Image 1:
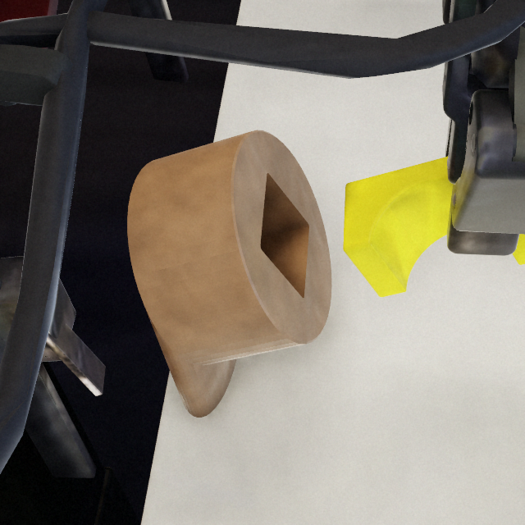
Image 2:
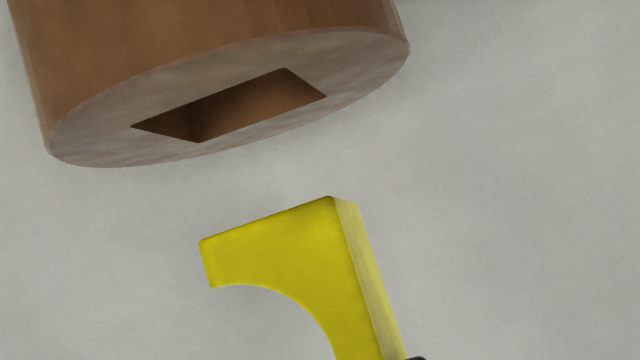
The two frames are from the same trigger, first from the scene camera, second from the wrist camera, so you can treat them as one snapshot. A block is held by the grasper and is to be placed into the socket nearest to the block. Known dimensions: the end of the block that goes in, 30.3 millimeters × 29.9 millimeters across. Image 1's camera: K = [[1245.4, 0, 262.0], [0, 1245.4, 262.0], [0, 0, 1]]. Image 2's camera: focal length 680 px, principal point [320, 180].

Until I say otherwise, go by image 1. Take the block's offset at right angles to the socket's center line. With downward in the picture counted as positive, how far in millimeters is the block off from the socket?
+8.0 mm
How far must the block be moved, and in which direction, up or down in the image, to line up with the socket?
8.0 mm up
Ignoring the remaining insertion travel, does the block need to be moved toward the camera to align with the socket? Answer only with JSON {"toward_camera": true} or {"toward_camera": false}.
{"toward_camera": true}
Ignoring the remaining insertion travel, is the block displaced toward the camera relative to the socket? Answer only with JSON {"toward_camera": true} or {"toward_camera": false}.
{"toward_camera": false}
